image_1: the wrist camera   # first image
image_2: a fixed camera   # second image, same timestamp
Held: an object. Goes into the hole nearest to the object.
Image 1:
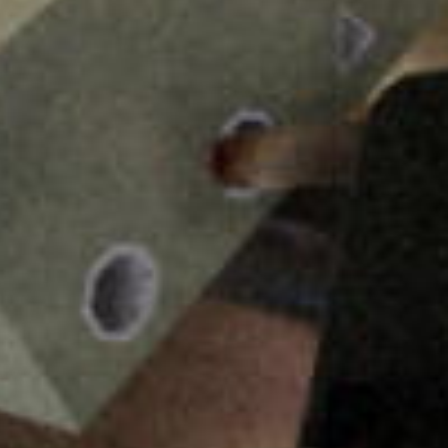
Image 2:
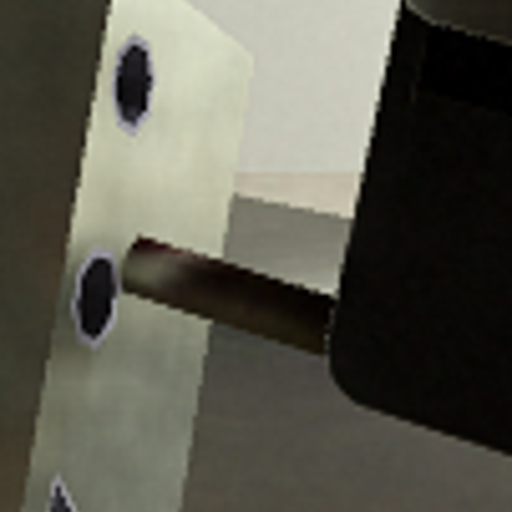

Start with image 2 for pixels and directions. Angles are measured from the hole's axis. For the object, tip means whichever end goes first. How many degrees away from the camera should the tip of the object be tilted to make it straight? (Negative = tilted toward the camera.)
4°
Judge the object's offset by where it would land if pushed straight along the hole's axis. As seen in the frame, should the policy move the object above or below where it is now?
Below
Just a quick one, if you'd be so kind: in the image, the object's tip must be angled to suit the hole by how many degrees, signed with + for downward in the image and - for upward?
+11°
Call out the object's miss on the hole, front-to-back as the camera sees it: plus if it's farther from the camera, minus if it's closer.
+2.3 mm
